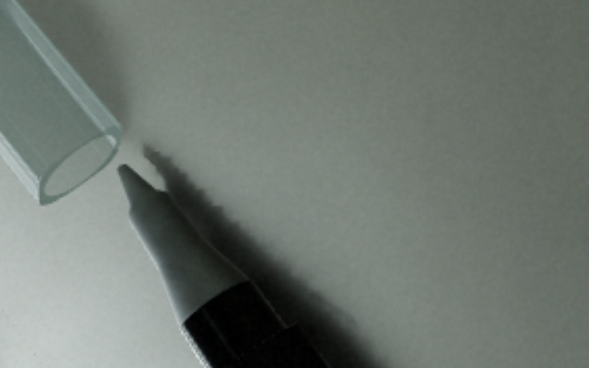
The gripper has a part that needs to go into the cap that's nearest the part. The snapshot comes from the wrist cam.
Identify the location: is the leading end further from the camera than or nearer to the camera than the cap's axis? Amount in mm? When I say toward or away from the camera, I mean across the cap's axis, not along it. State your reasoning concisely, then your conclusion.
Leading end at [119, 164], cap at [80, 166]
Gap along the axis ≈ 1.9 mm
Pushed straight in, it lands at [108, 151]
Its miss has a component of 6.4 px further from the camera
Scale that way ≈ 3.14 px/mm
Offset = 6.4 / 3.14 = 2.0 mm
Final answer: 2.0 mm further
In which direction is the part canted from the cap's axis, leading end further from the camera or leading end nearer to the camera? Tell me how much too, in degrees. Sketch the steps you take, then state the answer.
If it were straight, the part would be seen about 73° from end-on
It's seen about 71° from end-on
Its back end leans 73 - 71 = 2° nearer to the camera, so its leading end points further from the camera
Final answer: 2° further
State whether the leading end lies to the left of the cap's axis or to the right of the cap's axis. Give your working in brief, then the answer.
Leading end at [119, 164], cap at [80, 166]
Gap along the axis ≈ 1.9 mm
Pushed straight in, it lands at [108, 151]
Its miss has a component of 31.2 px to the right
Scale that way ≈ 9.88 px/mm
Offset = 31.2 / 9.88 = 3.2 mm
Final answer: Right
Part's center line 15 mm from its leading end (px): [201, 284]
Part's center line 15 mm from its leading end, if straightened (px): [212, 277]
